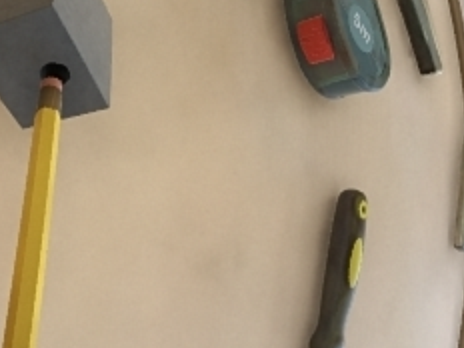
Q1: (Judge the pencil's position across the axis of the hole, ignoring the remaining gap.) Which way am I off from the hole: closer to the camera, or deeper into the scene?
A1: Closer to the camera.
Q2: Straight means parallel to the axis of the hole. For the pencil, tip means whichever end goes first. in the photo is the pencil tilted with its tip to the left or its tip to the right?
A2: left
